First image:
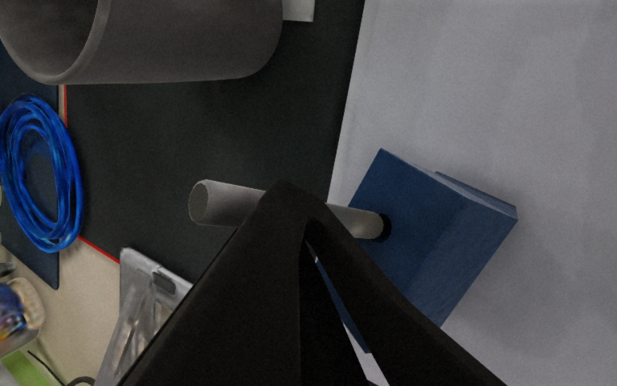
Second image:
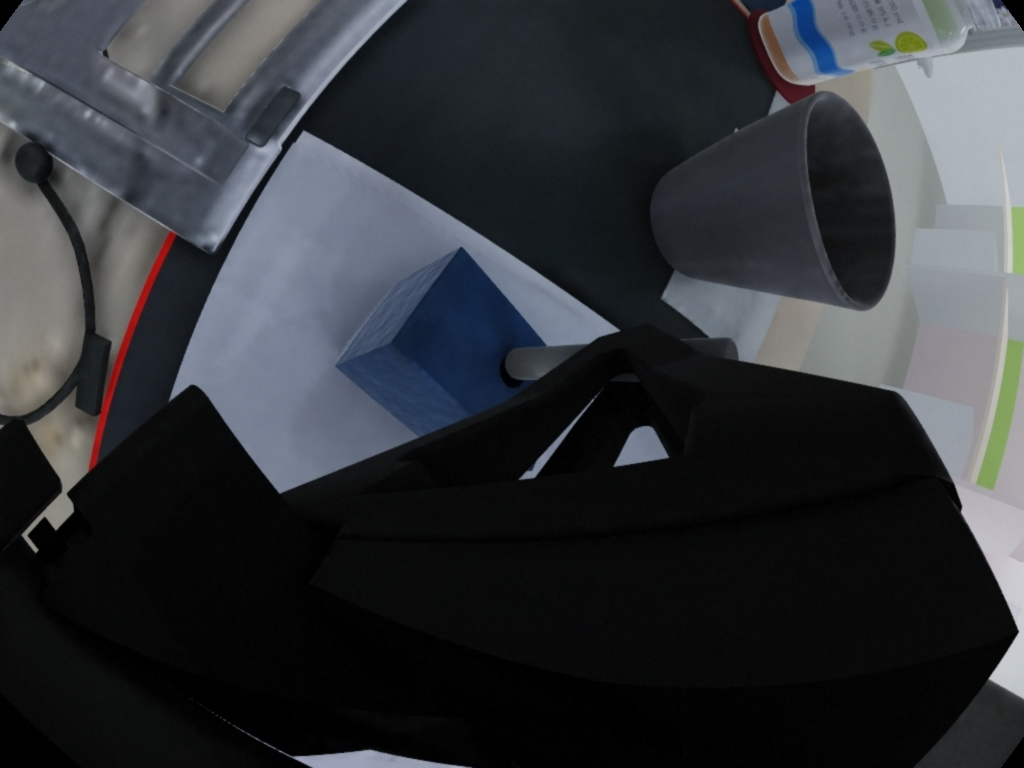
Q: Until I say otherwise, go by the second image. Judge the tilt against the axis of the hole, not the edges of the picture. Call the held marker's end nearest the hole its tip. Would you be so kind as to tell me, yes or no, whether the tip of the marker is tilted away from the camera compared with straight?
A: Yes
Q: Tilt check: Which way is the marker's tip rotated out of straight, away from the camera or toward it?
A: The tip is rotated 7° away from the camera.
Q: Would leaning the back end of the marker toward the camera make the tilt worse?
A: Yes
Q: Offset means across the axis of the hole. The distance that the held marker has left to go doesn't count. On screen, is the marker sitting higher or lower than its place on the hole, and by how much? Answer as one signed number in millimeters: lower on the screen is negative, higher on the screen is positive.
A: +2.0 mm
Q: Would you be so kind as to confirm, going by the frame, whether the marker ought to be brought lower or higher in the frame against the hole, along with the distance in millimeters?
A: Lower, 2.0 mm
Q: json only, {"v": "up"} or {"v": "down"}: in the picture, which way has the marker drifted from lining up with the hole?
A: {"v": "up"}
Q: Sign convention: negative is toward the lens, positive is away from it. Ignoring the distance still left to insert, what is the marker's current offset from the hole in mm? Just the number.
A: 1.3
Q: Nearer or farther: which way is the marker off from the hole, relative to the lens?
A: Farther
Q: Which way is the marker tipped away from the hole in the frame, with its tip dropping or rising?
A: rising
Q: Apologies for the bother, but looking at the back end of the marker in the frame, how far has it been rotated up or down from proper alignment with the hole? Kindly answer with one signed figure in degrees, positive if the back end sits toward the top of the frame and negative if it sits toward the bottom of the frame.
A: -7°
